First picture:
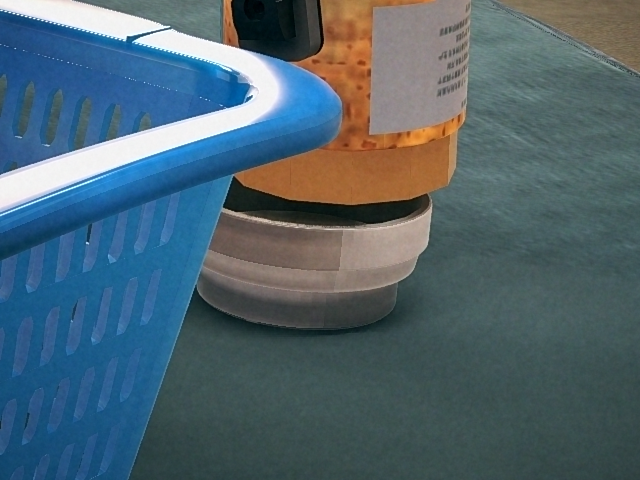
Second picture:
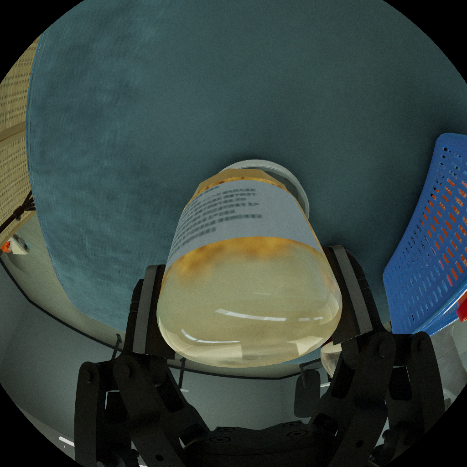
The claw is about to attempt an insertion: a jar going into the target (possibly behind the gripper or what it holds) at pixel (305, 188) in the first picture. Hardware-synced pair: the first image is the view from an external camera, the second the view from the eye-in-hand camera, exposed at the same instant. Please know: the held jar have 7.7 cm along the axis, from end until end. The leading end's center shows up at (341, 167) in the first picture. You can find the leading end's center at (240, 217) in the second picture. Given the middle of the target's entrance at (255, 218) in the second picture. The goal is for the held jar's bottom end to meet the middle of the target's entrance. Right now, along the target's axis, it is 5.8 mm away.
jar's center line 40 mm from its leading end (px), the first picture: (345, 25)
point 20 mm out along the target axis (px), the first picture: (311, 118)
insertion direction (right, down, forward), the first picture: [-0.09, 0.95, 0.31]
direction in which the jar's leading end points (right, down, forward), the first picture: [-0.02, 0.94, 0.34]
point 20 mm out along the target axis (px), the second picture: (257, 240)
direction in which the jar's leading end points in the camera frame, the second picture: [-0.03, -0.66, 0.75]
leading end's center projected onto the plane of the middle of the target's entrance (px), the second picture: (241, 212)
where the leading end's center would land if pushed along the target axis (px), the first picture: (339, 187)

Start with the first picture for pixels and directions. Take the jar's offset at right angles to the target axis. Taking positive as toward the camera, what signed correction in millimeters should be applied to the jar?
+5 mm

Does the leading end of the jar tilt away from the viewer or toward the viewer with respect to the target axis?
away

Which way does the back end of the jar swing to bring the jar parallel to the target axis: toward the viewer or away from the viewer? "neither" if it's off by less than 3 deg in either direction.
neither

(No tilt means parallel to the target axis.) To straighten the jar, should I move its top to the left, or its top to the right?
Top to the right
